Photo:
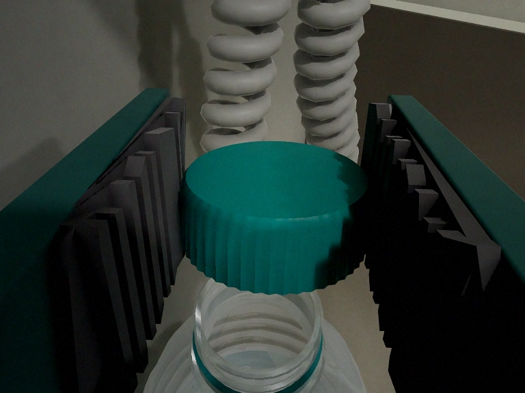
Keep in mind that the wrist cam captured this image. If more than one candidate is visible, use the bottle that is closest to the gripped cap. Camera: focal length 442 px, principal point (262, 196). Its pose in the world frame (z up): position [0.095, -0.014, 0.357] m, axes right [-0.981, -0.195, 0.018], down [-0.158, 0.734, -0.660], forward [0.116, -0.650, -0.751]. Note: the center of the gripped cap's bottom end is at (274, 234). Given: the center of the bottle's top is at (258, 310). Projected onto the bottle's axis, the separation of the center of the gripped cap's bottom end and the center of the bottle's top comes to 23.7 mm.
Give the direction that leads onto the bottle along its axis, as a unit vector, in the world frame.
[0.00, 0.00, -1.00]

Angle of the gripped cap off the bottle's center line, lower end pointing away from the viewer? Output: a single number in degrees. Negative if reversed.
-21

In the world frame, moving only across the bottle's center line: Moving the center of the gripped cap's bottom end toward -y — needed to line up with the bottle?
no

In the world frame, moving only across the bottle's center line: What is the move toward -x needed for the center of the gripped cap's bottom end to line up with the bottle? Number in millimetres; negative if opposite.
-2.0

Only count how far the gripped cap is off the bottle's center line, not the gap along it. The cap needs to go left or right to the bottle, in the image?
Left

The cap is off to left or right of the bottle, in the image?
Right

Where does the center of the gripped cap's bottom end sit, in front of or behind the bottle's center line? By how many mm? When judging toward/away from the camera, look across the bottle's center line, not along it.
2.6 mm behind

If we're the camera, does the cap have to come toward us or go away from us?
toward us

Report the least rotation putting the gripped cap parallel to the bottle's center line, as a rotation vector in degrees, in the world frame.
[-20, -4, 0]
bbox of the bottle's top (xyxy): [192, 255, 324, 378]
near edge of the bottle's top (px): (254, 378)
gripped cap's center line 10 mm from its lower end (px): (276, 183)
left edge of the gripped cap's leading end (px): (183, 231)
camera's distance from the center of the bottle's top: 9.7 cm
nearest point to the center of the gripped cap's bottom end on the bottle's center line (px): (259, 246)
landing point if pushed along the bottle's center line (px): (270, 300)
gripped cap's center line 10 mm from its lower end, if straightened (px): (276, 197)
